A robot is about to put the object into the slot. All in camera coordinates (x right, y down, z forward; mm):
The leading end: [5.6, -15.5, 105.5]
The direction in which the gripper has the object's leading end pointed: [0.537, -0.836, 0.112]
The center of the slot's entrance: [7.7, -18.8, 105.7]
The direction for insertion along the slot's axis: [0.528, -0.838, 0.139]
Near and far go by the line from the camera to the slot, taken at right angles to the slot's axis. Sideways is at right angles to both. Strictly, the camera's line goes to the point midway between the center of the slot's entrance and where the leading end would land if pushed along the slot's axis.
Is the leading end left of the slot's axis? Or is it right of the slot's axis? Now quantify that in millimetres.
0.0 mm

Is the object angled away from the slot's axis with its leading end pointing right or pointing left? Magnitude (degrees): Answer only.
0°

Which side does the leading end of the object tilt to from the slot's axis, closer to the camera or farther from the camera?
Closer
